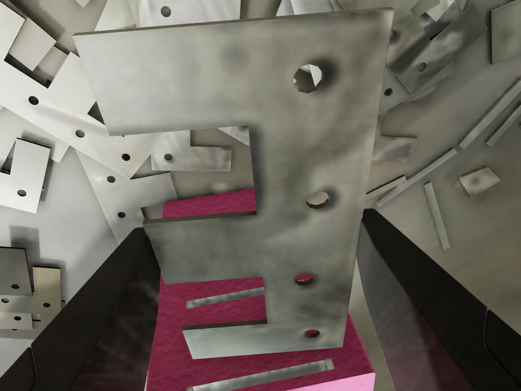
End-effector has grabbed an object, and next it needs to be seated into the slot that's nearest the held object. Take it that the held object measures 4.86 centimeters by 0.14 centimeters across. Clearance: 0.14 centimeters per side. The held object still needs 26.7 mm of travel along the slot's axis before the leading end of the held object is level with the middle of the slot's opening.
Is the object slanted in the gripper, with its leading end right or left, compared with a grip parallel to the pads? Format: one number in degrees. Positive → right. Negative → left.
0

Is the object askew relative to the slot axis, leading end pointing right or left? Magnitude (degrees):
left, 1°

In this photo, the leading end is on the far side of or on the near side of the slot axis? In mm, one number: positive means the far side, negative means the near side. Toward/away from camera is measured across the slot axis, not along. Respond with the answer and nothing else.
-7.2

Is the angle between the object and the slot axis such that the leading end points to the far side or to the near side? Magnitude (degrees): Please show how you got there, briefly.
If it were straight, the object would be seen about 34° from end-on
It's seen about 27° from end-on
Its back end leans 34 - 27 = 7° to the near side, so its leading end points to the far side
Answer: far side, 7°

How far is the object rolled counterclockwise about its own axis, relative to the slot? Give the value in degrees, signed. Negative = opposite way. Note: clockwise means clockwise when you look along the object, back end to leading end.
-7
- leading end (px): [267, 351]
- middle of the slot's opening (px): [260, 378]
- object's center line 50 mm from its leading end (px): [256, 249]
